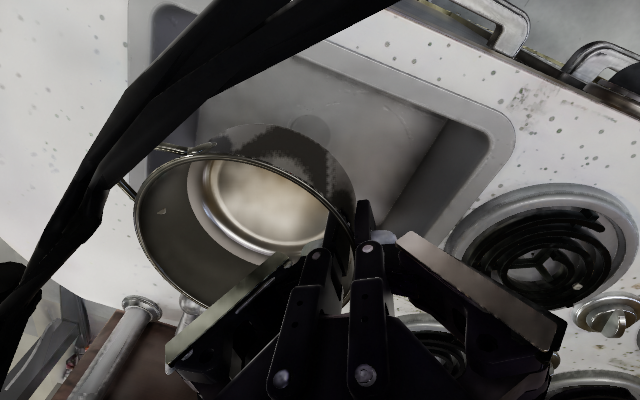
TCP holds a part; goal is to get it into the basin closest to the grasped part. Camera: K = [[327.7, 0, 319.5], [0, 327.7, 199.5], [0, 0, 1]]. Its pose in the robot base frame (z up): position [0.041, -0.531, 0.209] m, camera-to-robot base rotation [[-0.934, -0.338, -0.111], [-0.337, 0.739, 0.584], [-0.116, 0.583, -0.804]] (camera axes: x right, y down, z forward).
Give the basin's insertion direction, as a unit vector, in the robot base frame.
[0.00, 0.00, -1.00]
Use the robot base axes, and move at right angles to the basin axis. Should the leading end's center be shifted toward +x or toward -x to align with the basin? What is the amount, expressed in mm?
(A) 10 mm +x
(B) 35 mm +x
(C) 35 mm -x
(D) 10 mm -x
D
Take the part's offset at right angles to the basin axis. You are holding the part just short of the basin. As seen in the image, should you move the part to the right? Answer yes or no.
Yes
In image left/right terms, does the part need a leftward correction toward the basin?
No
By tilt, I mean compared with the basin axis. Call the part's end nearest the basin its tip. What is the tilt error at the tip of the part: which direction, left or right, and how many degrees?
Right, 4°
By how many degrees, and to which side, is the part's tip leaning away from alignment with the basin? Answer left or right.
4 degrees, right
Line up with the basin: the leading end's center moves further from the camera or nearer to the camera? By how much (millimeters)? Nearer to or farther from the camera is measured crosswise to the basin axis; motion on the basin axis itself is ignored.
nearer, 11 mm
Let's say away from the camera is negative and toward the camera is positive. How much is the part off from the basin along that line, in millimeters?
-11 mm
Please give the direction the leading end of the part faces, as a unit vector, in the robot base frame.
[-0.07, -0.02, -1.00]
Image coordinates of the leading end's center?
(275, 196)
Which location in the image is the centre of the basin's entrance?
(297, 175)
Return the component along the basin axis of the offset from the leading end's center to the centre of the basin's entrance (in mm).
19 mm
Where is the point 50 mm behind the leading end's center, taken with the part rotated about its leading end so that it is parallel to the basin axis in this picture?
(256, 245)
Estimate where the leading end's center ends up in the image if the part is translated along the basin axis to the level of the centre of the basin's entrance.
(281, 182)
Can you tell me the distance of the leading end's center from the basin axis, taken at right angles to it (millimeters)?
15 mm
